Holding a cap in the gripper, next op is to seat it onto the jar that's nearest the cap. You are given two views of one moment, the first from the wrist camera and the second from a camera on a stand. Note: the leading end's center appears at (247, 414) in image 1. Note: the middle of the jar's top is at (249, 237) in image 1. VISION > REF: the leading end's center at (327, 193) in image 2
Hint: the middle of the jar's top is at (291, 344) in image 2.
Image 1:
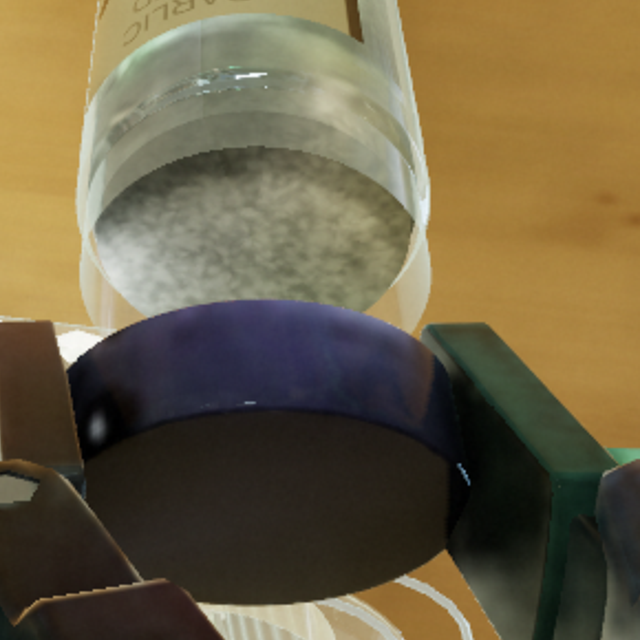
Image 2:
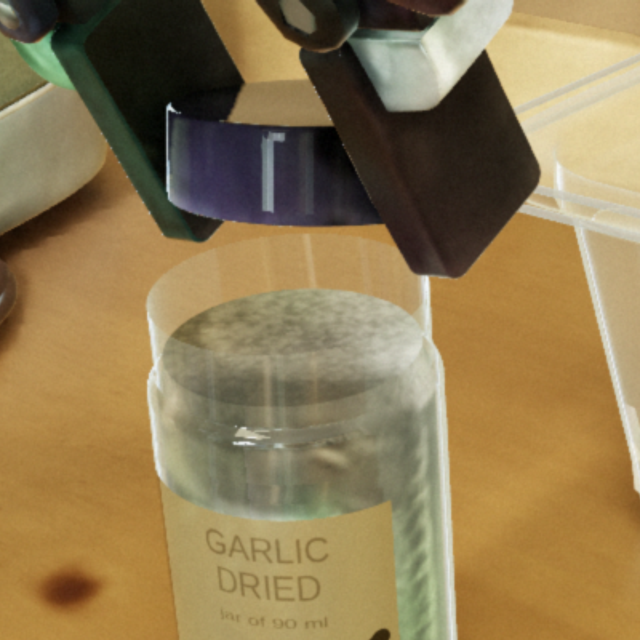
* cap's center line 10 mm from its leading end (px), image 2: (327, 121)
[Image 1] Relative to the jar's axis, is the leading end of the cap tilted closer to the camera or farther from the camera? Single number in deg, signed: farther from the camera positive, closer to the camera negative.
-11
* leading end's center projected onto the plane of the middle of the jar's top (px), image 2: (336, 317)
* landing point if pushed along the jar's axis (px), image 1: (244, 299)
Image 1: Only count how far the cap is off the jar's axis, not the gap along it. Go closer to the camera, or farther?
Closer.
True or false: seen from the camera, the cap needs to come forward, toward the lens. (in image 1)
True
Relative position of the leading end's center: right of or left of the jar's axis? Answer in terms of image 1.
left
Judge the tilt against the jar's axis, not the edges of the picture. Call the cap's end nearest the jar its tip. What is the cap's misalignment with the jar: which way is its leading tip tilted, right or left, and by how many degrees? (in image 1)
Left, 3 degrees
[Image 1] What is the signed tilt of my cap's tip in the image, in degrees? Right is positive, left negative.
-3°
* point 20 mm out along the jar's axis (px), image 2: (280, 213)
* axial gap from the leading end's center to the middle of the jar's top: 19.2 mm
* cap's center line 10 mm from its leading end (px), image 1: (254, 493)
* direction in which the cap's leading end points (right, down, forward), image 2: [0.03, 0.96, 0.29]
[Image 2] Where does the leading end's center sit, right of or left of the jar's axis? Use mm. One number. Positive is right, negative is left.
6.7
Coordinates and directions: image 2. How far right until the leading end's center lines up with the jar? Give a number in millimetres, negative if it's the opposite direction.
-6.7
